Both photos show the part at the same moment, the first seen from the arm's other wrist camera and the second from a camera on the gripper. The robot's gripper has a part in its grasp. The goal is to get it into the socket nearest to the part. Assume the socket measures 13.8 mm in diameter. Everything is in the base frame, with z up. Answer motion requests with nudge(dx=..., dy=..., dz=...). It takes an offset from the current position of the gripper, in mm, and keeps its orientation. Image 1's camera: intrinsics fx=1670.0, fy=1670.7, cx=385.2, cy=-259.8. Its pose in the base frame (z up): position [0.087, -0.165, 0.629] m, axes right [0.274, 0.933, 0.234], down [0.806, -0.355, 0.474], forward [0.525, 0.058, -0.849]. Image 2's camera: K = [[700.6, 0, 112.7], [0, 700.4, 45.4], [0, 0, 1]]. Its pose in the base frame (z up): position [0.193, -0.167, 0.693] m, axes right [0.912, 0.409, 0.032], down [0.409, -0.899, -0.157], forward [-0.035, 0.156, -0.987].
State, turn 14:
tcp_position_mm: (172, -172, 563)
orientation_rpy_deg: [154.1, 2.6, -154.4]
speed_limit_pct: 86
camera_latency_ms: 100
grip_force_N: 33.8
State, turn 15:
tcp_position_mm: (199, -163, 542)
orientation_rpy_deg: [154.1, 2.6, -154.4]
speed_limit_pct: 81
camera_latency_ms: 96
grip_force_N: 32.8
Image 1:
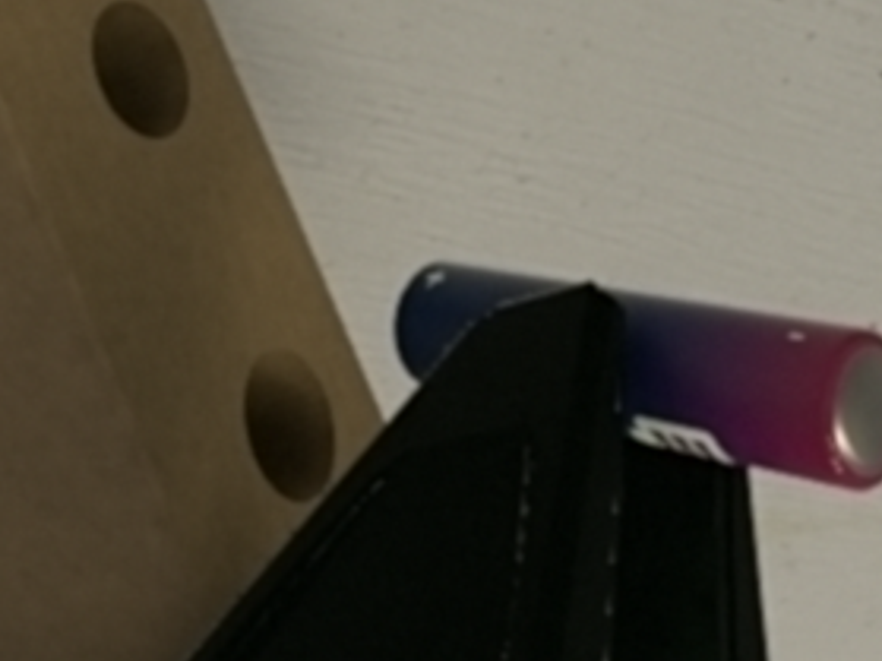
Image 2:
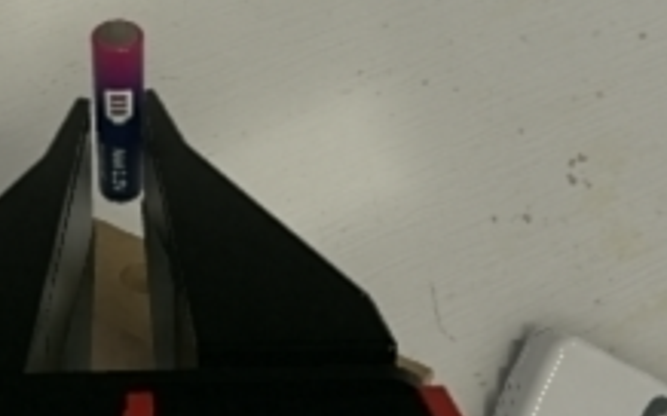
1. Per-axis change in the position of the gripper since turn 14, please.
(27, 9, -21)
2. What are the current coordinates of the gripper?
(199, -163, 542)
